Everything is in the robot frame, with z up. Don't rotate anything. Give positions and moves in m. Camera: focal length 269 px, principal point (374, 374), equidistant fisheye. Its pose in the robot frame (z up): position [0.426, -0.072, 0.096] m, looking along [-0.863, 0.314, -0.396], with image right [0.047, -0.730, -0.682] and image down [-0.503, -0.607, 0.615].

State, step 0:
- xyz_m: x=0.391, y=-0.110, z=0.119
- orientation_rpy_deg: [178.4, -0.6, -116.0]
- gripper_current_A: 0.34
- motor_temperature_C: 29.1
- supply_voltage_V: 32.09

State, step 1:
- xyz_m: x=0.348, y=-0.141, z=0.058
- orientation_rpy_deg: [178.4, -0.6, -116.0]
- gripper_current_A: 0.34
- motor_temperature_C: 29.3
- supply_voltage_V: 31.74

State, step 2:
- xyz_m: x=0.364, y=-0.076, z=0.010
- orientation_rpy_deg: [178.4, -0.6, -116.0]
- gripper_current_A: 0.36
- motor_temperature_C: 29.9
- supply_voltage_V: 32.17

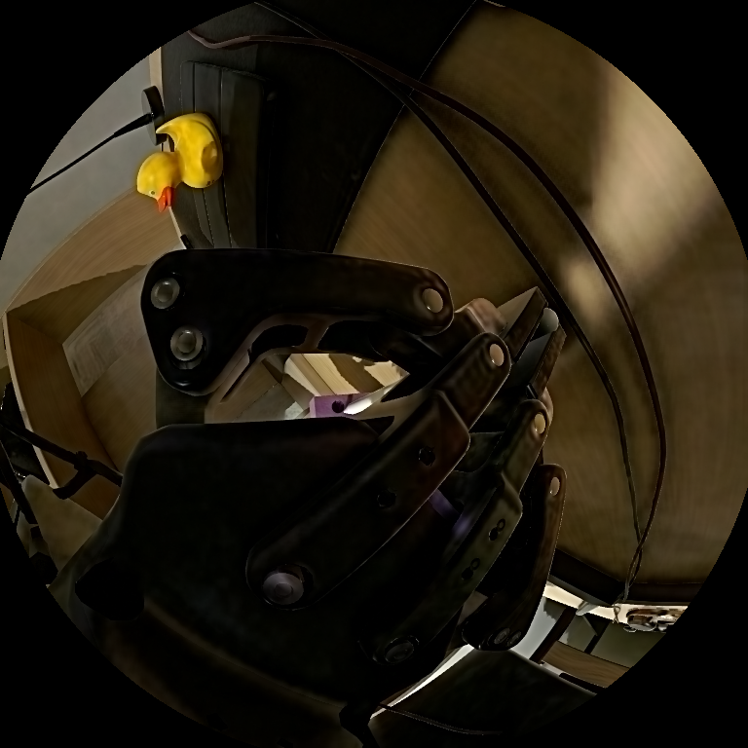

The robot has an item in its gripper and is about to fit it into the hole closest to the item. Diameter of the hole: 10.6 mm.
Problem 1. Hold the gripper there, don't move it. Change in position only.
x=0.000, y=0.000, z=0.000
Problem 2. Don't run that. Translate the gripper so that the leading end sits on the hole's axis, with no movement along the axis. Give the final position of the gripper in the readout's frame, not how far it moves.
x=0.366, y=-0.070, z=0.010
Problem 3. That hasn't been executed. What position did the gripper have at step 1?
x=0.348, y=-0.141, z=0.058
